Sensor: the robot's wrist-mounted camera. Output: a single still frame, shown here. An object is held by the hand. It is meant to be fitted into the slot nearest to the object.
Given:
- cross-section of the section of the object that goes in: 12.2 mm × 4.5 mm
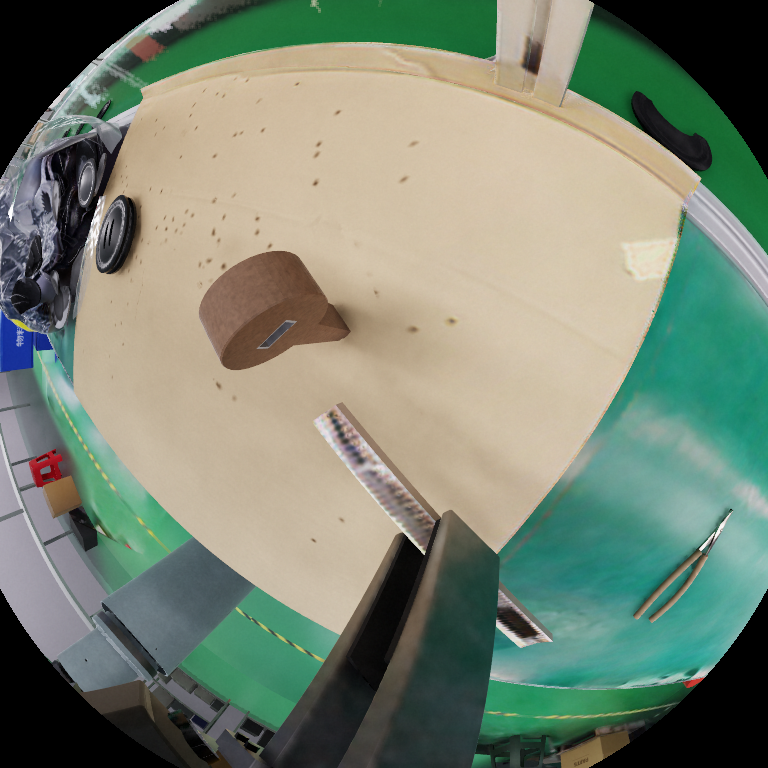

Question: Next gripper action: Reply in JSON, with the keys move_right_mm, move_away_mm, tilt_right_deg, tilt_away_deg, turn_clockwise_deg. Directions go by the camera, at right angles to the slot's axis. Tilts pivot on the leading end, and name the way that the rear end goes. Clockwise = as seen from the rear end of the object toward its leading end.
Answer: {"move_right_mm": -0.4, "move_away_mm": -4.4, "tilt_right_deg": -4, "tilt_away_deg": 4, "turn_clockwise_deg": 6}

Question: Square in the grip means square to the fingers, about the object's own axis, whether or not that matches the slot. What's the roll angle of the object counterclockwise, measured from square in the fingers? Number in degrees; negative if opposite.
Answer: -6

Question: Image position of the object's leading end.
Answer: (325, 410)

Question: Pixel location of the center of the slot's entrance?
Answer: (276, 334)

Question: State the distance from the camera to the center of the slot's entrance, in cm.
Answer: 10.5 cm

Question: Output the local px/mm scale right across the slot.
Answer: 2.9

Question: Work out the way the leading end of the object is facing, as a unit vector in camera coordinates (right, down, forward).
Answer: [-0.63, -0.77, 0.09]

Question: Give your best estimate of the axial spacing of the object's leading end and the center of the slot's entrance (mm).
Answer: 30

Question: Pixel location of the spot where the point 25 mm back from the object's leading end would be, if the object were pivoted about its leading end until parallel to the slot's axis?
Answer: (366, 470)

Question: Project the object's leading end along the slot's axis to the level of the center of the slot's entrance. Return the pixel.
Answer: (279, 338)

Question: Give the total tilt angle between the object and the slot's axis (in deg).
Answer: 6
